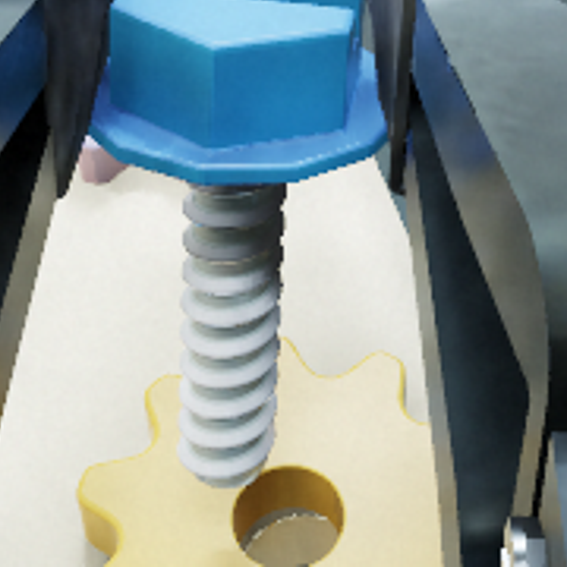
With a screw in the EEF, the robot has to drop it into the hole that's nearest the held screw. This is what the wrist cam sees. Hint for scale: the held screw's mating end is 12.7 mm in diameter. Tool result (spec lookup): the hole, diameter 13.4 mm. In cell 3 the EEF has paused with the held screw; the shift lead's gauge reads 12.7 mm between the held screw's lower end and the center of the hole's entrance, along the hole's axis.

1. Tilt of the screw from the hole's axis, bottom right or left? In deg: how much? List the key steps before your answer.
Bottom at (225, 455)
50 mm back along its center line: (238, 68)
If it were straight, that would be at (190, 149)
The difference has a component of 55.1 px right
At about 9.96 px/mm, that's 55.1 / 9.96 = 5.5 mm
Its rear end leans asin(5.5 / 50) = 6° that way, so its bottom points left
Final answer: 6° left

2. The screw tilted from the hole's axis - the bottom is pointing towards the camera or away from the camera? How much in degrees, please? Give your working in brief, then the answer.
If it were straight, the screw would be seen about 34° from end-on
It's seen about 49° from end-on
Its rear end leans 49 - 34 = 15° away from the camera, so its bottom points towards the camera
Final answer: 15° towards

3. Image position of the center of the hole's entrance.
(288, 516)

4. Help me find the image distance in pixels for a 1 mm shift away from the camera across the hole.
7.7

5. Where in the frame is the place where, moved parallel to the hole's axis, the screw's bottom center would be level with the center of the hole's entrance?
(232, 517)

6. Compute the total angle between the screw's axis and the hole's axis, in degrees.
16
